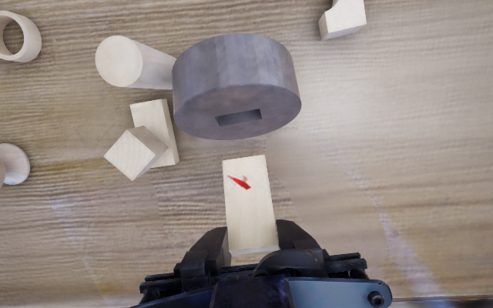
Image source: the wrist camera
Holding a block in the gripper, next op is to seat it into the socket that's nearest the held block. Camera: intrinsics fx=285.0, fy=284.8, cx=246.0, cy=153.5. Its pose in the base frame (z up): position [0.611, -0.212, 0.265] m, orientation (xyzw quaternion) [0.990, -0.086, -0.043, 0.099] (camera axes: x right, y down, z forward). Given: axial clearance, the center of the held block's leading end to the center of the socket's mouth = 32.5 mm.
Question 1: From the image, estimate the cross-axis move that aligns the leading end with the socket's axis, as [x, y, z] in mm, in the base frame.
[0.6, 1.5, 2.8]
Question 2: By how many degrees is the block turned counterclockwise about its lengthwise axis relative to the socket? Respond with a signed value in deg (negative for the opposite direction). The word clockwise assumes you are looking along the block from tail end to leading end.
-5
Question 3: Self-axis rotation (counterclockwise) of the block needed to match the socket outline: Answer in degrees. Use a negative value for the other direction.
5
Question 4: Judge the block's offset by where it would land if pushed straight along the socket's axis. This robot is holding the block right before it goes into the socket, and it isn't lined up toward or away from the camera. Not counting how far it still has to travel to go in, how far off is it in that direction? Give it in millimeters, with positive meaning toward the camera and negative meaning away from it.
-3.2 mm
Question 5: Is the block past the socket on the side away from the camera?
Yes
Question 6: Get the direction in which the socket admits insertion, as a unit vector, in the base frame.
[0.00, 0.88, -0.47]
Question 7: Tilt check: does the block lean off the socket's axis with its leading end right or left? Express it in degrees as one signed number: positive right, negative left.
0
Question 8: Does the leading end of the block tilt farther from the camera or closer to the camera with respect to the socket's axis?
farther
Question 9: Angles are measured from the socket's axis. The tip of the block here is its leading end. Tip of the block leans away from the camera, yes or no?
Yes
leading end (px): (244, 162)
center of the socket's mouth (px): (238, 117)
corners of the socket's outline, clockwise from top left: (213, 116), (259, 108), (262, 119), (220, 126)
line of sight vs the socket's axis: 66 deg
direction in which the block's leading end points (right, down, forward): [-0.11, -0.87, 0.49]
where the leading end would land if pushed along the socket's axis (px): (238, 119)
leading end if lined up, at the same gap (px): (244, 160)
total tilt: 12 deg
